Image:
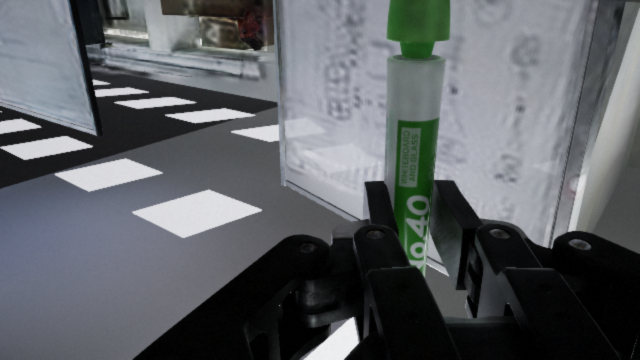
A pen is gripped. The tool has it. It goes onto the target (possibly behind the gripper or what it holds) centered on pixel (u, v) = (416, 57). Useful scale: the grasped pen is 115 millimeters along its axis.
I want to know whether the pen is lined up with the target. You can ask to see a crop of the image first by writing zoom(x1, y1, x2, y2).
zoom(350, 0, 490, 140)
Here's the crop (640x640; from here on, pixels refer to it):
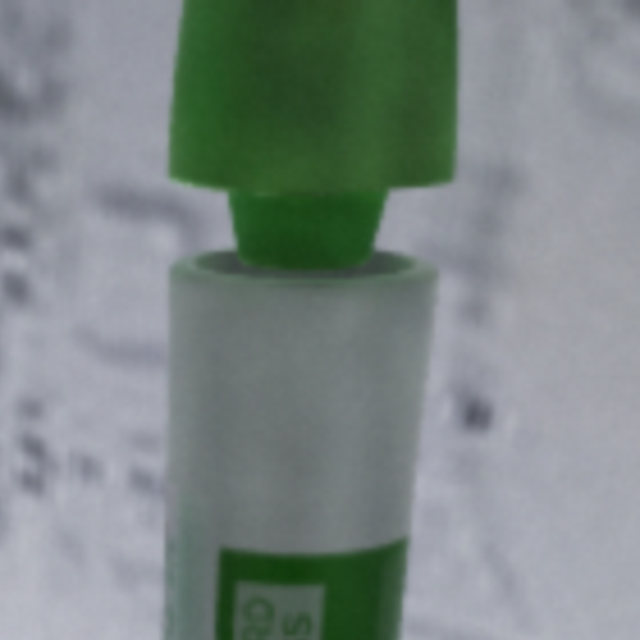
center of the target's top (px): x=303, y=262
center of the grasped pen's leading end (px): x=303, y=261
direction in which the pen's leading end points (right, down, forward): [-0.02, -0.92, -0.39]
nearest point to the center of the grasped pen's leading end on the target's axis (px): x=302, y=269
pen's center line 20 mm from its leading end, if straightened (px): x=285, y=544
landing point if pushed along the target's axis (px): x=303, y=255
